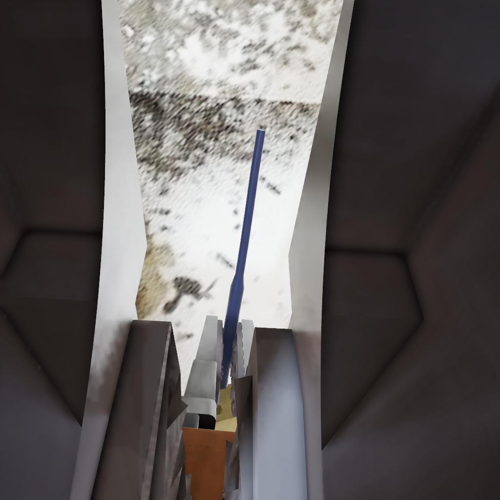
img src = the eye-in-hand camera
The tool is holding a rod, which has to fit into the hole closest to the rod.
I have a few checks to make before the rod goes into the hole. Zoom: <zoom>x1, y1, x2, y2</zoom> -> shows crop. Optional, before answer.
<zoom>160, 330, 280, 450</zoom>
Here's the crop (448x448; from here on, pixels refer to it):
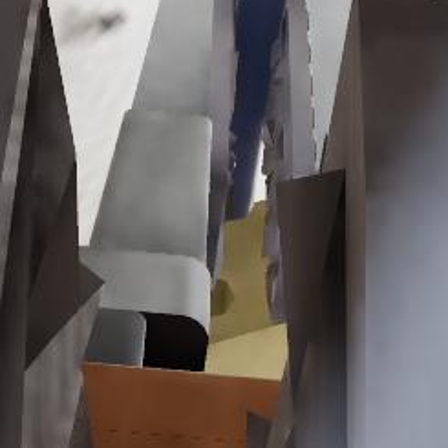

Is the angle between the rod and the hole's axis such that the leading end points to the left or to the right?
left

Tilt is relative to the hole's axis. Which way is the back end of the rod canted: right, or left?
It's canted right.

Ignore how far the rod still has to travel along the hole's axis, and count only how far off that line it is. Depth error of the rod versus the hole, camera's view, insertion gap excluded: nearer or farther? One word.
farther

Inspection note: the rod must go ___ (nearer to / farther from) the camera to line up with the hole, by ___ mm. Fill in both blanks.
Nearer to, 4.0 mm

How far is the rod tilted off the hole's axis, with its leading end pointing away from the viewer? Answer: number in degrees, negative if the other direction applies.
0

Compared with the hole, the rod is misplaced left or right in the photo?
Right

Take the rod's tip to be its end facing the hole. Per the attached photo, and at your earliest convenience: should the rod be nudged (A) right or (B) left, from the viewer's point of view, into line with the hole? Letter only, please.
B
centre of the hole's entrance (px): (204, 296)
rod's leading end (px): (228, 204)
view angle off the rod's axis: 48 degrees
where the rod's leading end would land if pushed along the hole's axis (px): (225, 269)
